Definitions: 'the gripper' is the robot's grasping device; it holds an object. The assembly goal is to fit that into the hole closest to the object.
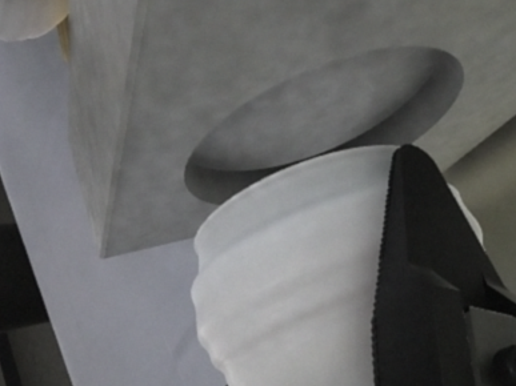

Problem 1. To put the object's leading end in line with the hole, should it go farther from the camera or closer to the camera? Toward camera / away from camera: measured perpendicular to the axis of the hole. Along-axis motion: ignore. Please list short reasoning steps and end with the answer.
Leading end at (314, 209), hole at (329, 140)
Gap along the axis ≈ 11.1 mm
Pushed straight in, it lands at (296, 166)
Its miss has a component of 10.7 px farther from the camera
Scale that way ≈ 1.62 px/mm
Offset = 10.7 / 1.62 = 6.6 mm
Final answer: closer
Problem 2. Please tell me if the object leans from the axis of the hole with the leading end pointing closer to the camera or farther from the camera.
farther
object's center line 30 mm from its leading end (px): (364, 338)
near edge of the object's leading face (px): (288, 163)
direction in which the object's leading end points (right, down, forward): [-0.36, -0.86, 0.36]
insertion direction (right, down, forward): [-0.38, -0.88, 0.28]
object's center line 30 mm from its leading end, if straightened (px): (366, 338)
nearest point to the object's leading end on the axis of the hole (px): (349, 185)
